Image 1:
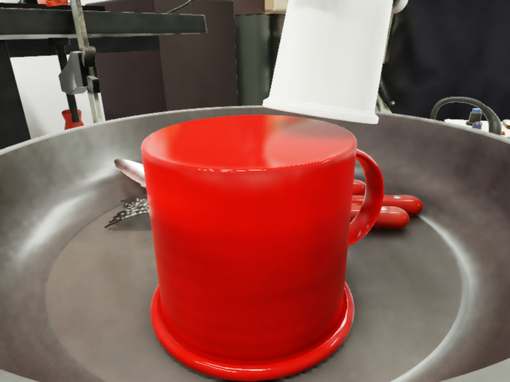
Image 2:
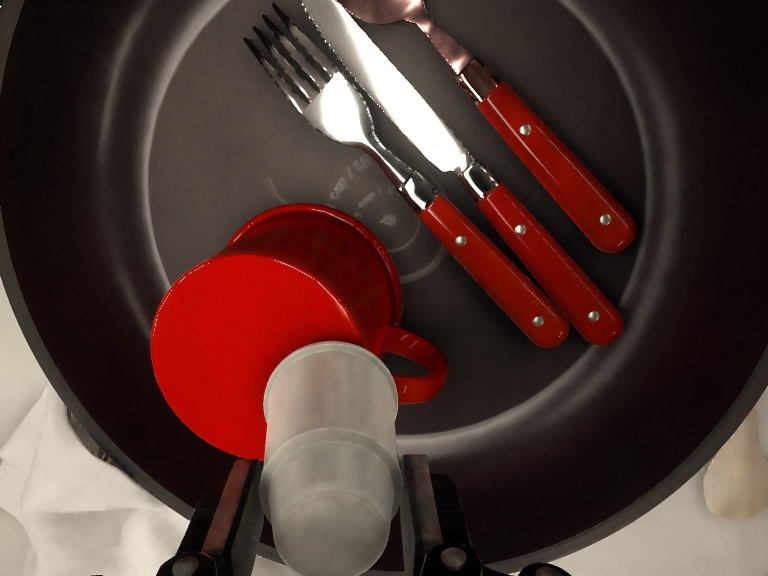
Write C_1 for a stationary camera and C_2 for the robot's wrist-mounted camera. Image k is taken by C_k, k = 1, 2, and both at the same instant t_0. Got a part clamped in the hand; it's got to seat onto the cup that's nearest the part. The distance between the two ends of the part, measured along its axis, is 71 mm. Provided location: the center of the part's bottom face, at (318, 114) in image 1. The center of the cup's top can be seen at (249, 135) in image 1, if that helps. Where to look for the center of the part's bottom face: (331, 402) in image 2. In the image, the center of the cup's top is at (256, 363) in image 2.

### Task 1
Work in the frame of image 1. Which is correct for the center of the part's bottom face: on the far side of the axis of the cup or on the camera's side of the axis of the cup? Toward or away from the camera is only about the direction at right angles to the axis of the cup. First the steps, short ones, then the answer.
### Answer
Image 1: leading end at (318, 114), cup at (249, 135)
Image 2: leading end at (331, 402), cup at (256, 363)
Let g be the gap along the axis, d the offset away from image 1's camera, and s the offset to the right in image 1
s ≈ 27.5 mm
In image 1 it looks 7.5 mm out along the axis: 0.97 g + 0.24 d - 0.02 s = 7.5
In image 2 it looks -5.6 mm out along the axis: 0.51 g - 0.85 d + 0.11 s = -5.6
Solving: g = 5.0 mm, d = 13.2 mm
Answer: far side
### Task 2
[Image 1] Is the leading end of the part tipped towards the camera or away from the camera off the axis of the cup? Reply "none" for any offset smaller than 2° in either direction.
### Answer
towards
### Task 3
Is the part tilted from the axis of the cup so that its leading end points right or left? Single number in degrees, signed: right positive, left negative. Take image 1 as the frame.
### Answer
-9
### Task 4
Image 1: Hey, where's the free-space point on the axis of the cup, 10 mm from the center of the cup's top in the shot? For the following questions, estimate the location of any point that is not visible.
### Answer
(248, 109)
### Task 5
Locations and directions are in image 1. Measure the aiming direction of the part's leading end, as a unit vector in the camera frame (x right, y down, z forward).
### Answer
[-0.14, 0.96, 0.25]
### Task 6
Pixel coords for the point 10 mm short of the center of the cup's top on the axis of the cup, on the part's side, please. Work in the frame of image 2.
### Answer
(246, 375)
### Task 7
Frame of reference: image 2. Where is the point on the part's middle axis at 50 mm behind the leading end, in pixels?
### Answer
(331, 489)
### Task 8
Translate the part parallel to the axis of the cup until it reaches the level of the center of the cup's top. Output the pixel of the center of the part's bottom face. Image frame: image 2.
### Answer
(334, 395)
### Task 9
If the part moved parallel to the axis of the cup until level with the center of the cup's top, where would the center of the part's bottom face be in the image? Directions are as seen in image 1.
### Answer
(318, 127)
